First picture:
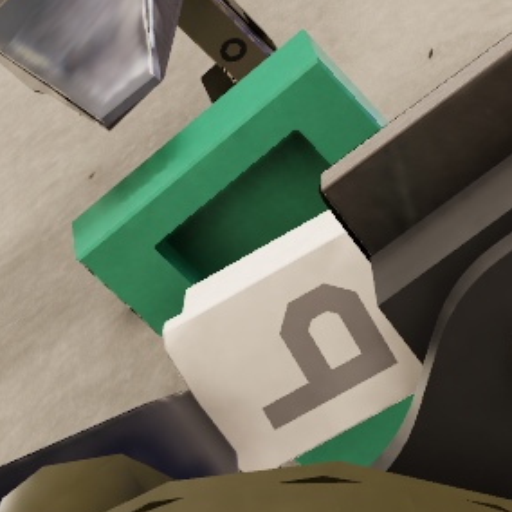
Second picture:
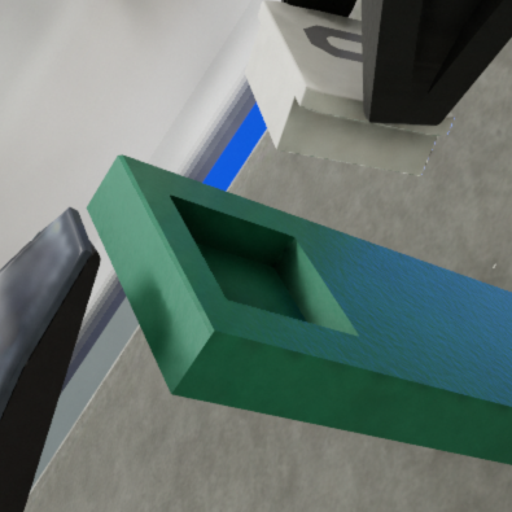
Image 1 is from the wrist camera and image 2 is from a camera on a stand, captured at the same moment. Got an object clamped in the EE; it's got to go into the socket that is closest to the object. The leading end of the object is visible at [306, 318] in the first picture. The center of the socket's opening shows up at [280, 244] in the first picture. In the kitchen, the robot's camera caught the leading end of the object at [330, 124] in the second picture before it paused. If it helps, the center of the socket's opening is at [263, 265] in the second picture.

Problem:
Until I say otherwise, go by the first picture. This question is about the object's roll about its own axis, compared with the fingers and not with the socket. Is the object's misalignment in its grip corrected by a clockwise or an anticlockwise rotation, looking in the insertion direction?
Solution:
Anticlockwise
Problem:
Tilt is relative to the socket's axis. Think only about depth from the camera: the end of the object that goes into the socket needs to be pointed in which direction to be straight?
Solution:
Toward the camera
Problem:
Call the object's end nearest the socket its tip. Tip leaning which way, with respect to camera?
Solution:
Away from the camera.
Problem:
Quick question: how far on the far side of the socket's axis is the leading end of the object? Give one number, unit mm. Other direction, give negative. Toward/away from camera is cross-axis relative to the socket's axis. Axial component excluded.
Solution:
-3.6
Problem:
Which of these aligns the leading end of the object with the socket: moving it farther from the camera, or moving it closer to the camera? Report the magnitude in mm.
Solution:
farther, 3.6 mm
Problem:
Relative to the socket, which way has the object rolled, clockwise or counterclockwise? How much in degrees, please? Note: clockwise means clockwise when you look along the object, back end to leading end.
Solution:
clockwise, 10°
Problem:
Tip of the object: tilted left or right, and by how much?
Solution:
Right by 5°
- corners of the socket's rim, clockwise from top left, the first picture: [152, 247], [296, 128], [404, 242], [265, 354]
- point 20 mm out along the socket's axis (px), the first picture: [307, 322]
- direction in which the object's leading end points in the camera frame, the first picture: [0.01, -0.15, 0.99]
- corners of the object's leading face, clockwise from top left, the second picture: [243, 73], [377, 101], [421, 177], [275, 150]
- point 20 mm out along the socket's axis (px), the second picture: [335, 159]
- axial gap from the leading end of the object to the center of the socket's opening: 24.3 mm
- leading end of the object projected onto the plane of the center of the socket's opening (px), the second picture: [243, 254]
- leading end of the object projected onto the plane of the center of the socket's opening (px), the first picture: [273, 223]
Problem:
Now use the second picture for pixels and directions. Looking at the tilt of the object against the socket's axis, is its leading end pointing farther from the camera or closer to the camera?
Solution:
farther
